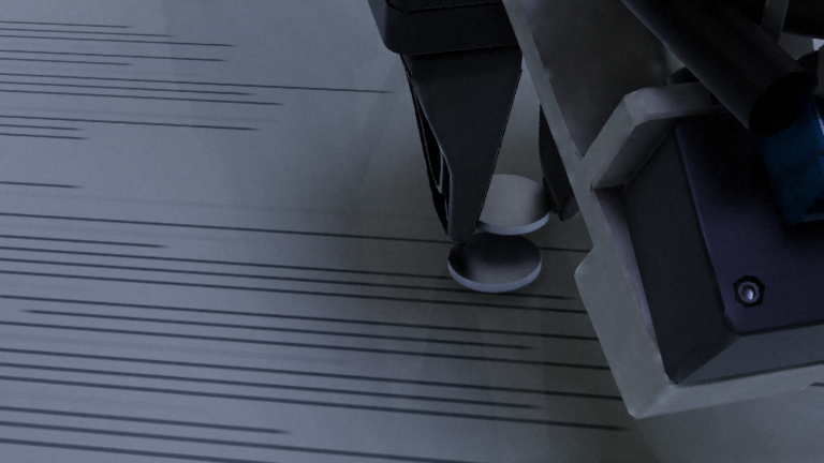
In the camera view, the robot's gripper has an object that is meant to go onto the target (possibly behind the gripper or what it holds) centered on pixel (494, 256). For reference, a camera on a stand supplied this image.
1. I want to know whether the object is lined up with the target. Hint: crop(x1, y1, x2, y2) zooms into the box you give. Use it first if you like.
crop(390, 130, 570, 310)
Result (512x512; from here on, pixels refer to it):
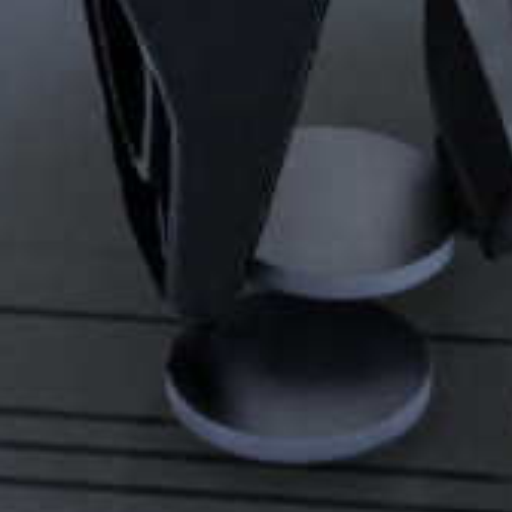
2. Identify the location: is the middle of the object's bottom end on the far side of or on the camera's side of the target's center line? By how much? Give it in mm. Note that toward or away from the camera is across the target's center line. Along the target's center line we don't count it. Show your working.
Leading end at (329, 232), target at (298, 360)
Gap along the axis ≈ 3.7 mm
Pushed straight on, it lands at (329, 272)
Its miss has a component of 87.9 px away from the camera
Scale that way ≈ 7.52 px/mm
Offset = 87.9 / 7.52 = 11.7 mm
Final answer: 11.7 mm to the far side
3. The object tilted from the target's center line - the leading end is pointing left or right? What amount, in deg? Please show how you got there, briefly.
Leading end at (329, 232)
10 mm back along its center line: (337, 125)
If it were straight, that would be at (328, 122)
The difference has a component of 9.5 px right
At about 13.27 px/mm, that's 9.5 / 13.27 = 0.7 mm
Its upper end leans asin(0.7 / 10) = 4° that way, so its leading end points left
Final answer: 4° left
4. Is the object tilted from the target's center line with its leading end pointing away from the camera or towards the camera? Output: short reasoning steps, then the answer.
Leading end at (329, 232)
10 mm back along its center line: (337, 125)
If it were straight, that would be at (328, 122)
The difference has a component of 2.9 px towards the camera
At about 7.11 px/mm, that's 2.9 / 7.11 = 0.4 mm
Its upper end leans asin(0.4 / 10) = 2° that way, so its leading end points away from the camera
Final answer: away
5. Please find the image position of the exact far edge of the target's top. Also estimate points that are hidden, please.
(297, 285)
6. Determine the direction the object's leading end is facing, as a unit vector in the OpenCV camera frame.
[-0.02, 0.80, 0.60]
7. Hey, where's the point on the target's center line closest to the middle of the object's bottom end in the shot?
(297, 320)
